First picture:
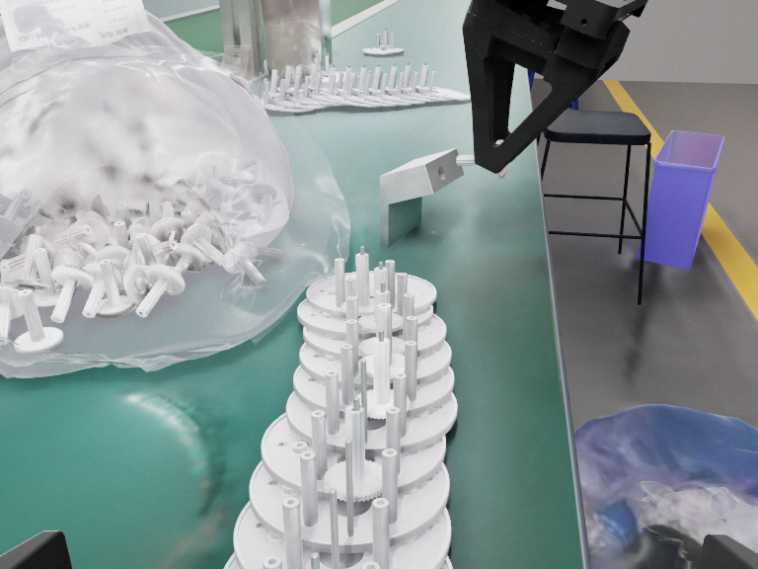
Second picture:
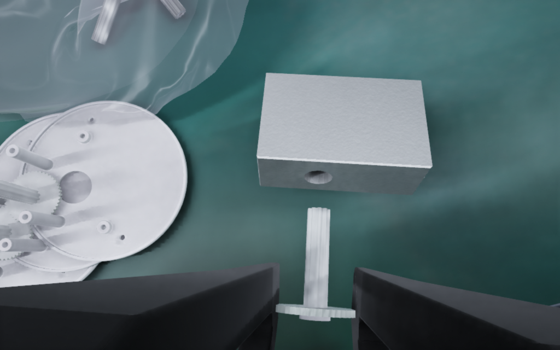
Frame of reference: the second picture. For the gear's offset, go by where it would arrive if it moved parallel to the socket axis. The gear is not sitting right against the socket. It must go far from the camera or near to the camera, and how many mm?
Far from the camera, by 4.5 mm.
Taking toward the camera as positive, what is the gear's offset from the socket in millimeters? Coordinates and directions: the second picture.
4.5 mm
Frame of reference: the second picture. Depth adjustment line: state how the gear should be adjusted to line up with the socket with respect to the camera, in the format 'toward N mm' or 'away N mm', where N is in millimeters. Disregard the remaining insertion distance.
away 4.5 mm
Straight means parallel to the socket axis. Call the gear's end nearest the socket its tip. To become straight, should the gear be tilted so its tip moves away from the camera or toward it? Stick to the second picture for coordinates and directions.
It should be tilted so its tip moves away from the camera.
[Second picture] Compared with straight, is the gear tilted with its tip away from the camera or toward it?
It's tilted with its tip toward the camera.
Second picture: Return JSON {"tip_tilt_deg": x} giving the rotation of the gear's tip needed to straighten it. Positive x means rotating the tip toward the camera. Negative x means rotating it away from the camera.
{"tip_tilt_deg": -11.9}
